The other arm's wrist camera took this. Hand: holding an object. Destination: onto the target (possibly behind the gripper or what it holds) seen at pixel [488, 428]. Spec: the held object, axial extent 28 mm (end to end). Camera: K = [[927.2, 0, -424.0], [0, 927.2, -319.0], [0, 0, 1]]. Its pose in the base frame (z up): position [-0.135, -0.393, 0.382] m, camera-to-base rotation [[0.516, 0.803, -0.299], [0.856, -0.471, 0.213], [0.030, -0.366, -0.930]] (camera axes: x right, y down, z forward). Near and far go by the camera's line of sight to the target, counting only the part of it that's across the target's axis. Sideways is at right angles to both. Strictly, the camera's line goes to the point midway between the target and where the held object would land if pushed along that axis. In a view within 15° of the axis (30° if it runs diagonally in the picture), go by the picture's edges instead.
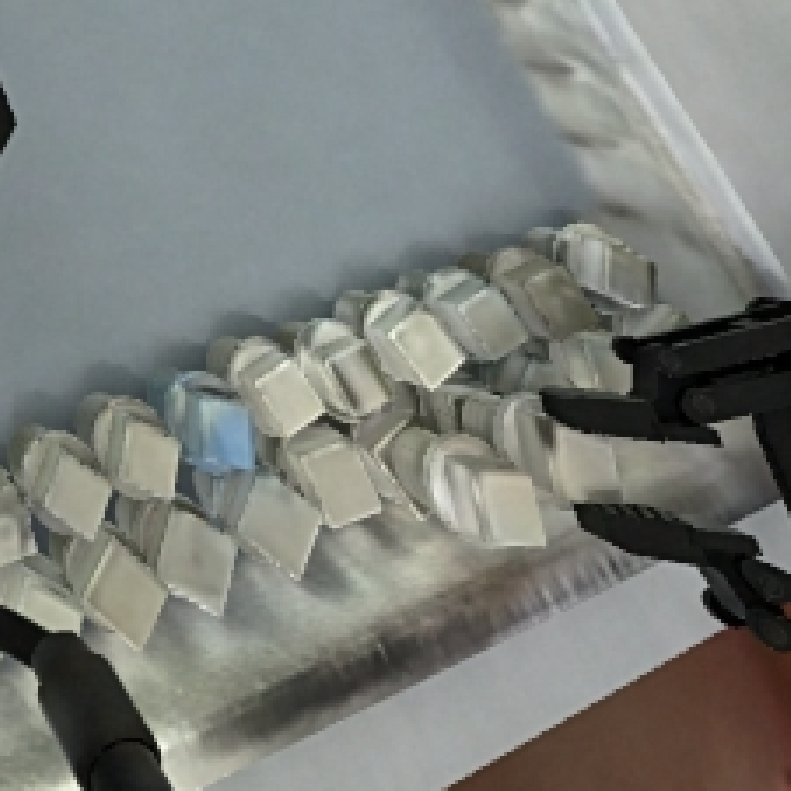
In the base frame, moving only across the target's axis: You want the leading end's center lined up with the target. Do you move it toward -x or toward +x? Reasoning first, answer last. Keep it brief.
Move toward the bottom of the picture ≈ -0.1 mm, along [0.62, -0.78, 0.00]
Move away from the viewer ≈ 2.3 mm, along [0.78, 0.62, 0.00]
x: -0.1 × 0.62 + 2.3 × 0.78 = 1.7 mm
Answer: +x

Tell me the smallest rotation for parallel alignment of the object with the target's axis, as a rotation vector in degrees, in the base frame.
[1, 1, 0]

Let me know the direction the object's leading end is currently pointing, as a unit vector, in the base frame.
[0.03, -0.01, -1.00]

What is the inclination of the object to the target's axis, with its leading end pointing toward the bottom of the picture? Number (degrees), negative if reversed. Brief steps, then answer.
Leading end at (491, 429)
20 mm back along its center line: (555, 453)
If it were straight, that would be at (556, 456)
The difference has a component of 1.9 px toward the top of the picture
At about 3.95 px/mm, that's 1.9 / 3.95 = 0.5 mm
Its back end leans asin(0.5 / 20) = 1° that way, so its leading end points toward the bottom of the picture
Answer: 1

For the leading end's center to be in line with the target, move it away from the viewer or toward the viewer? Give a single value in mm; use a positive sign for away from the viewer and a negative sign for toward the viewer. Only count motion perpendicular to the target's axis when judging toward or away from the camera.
2.3

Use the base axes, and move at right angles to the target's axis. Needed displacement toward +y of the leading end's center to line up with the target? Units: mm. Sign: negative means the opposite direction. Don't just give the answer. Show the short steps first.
Move toward the bottom of the picture ≈ -0.1 mm, along [0.62, -0.78, 0.00]
Move away from the viewer ≈ 2.3 mm, along [0.78, 0.62, 0.00]
y: -0.1 × -0.78 + 2.3 × 0.62 = 1.5 mm
Answer: 1.5

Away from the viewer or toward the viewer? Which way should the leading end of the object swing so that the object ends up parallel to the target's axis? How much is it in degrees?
toward, 1 degree

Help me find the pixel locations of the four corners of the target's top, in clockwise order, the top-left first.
(449, 395), (504, 391), (528, 461), (472, 466)

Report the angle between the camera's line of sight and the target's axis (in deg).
42 degrees

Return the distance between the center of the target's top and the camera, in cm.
47.5 cm

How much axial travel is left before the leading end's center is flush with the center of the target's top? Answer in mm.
3.5 mm

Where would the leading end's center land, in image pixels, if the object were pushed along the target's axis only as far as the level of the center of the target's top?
(481, 425)
